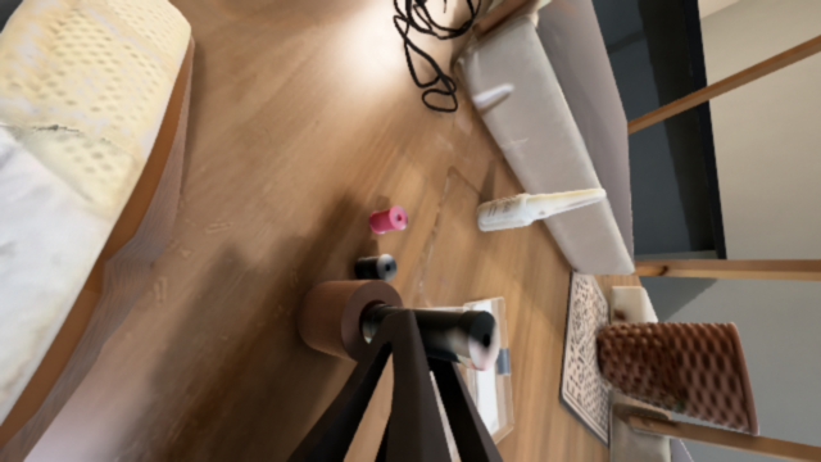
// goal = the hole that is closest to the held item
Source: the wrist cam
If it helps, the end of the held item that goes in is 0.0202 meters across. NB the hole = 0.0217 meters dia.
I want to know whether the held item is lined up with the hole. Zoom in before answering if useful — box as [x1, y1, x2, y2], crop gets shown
[320, 240, 490, 410]
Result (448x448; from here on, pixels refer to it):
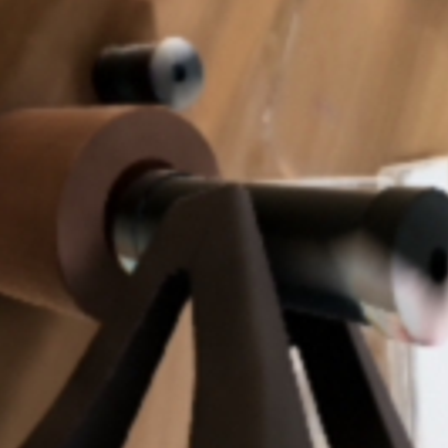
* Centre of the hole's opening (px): x=148, y=214
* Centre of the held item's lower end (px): x=155, y=224
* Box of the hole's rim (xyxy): [102, 158, 189, 273]
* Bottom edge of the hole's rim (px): x=139, y=274
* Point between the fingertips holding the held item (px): x=250, y=223
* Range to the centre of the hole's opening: 15.7 cm
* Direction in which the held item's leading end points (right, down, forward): [-0.70, 0.14, 0.70]
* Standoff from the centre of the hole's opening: 2.8 mm
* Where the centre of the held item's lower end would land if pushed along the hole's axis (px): x=146, y=223
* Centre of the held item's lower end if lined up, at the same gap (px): x=157, y=216
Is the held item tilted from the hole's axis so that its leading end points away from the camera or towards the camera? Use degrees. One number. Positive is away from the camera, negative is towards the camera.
0
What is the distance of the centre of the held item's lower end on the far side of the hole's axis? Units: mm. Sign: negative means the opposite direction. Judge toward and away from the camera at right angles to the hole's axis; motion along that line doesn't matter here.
-0.3
